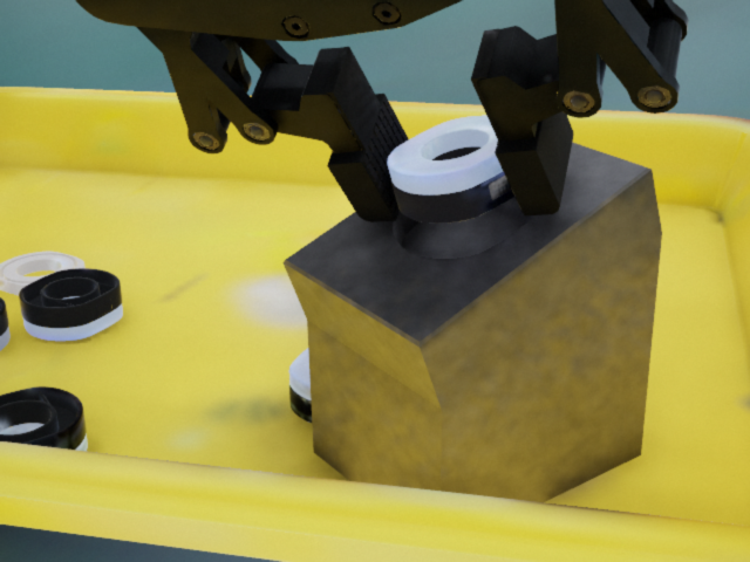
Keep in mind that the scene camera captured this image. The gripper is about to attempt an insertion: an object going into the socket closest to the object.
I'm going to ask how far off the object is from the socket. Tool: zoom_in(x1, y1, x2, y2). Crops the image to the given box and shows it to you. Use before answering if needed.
zoom_in(350, 50, 620, 320)
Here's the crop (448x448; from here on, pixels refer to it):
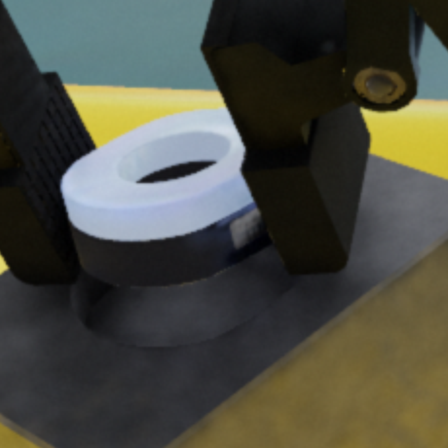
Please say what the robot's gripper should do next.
Swing the object's rear end 8 degrees to the near side, pivoting on its leading end. Shift the object 1.9 mm to the near side. Then push it straight in.
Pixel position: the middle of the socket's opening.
x=193, y=266
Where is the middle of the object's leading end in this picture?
x=191, y=232
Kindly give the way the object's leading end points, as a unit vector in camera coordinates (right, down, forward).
[0.26, 0.85, 0.47]
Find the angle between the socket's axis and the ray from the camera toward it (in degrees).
57
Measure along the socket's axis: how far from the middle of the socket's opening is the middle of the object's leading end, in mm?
3.5 mm
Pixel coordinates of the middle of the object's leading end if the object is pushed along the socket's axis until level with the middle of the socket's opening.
x=198, y=255
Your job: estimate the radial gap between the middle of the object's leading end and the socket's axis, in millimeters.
2.1
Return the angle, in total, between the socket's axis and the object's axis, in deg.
8
